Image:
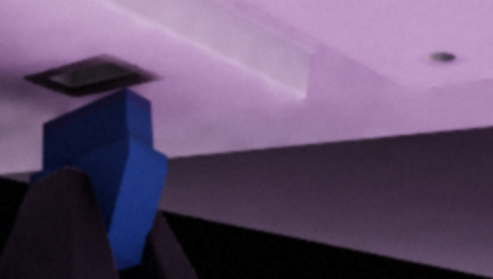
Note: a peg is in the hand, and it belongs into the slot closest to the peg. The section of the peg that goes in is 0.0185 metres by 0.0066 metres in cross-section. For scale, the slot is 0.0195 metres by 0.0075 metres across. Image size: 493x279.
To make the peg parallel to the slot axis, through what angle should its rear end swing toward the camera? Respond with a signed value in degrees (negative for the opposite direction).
-12.6
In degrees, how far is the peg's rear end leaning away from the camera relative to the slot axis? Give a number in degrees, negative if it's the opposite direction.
-12.6
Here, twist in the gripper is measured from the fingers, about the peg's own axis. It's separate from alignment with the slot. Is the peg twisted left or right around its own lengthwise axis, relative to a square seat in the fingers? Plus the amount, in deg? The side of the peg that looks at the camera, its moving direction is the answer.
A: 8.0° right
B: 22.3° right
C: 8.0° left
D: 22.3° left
A
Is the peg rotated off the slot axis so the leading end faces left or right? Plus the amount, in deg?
left, 8.9°
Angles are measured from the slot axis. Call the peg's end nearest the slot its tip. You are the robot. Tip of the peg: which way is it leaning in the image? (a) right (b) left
b
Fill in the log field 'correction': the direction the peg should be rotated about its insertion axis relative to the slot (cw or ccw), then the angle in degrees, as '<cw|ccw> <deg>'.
ccw 8.5
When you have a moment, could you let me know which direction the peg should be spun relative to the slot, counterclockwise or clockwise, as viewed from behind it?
Counterclockwise
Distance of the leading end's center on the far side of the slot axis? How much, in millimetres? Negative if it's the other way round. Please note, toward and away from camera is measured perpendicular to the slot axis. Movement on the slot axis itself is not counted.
1
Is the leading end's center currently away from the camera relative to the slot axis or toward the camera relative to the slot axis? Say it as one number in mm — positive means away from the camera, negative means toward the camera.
1
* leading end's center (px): x=95, y=112
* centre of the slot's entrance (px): x=89, y=78
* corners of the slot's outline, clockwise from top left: x=38, y=80, x=109, y=61, x=145, y=76, x=71, y=92
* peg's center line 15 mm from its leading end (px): x=97, y=197
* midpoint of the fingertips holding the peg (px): x=99, y=185
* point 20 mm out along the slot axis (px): x=71, y=195
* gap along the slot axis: 6 mm
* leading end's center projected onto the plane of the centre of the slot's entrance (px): x=100, y=81
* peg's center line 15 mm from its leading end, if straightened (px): x=81, y=201
